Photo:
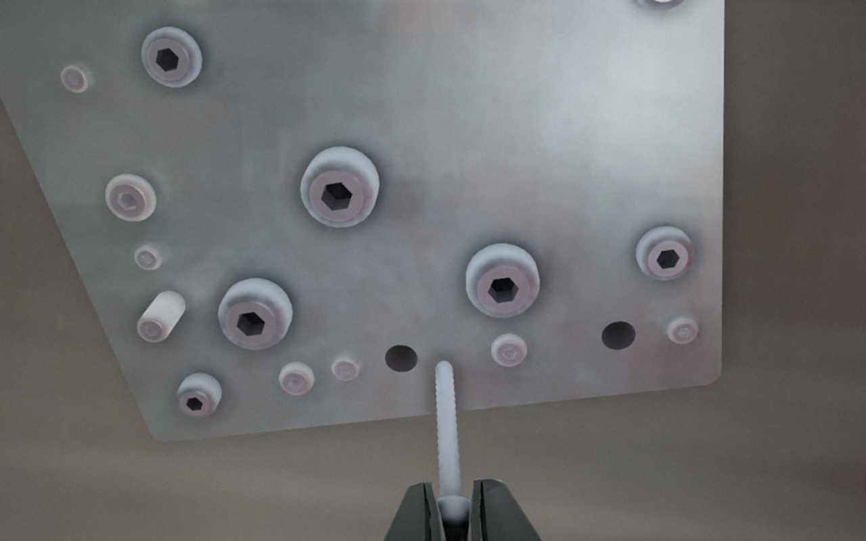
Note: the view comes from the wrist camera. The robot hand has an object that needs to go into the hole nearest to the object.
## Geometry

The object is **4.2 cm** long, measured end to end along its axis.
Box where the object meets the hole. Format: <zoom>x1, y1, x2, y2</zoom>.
<zoom>350, 250, 560, 460</zoom>
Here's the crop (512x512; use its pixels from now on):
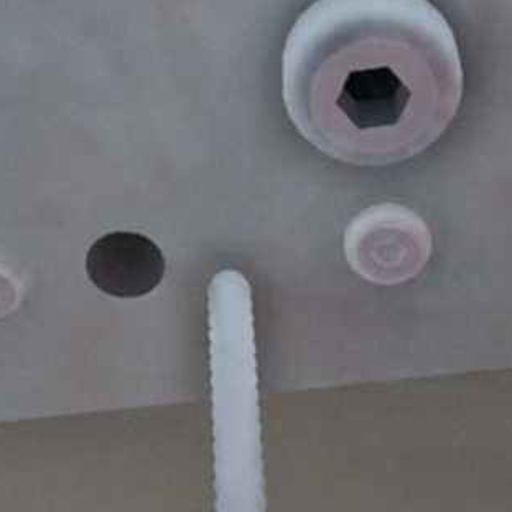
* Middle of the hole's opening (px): (125, 264)
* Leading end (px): (228, 284)
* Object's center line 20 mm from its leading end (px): (238, 453)
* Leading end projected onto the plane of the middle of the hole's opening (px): (229, 270)
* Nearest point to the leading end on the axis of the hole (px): (123, 279)
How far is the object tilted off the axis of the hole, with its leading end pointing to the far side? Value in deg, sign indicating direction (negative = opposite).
1
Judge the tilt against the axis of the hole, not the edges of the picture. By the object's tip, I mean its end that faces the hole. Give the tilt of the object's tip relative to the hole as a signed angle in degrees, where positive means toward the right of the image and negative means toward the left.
-3°
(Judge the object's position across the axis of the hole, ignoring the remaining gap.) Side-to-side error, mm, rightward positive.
8 mm
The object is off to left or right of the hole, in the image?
Right
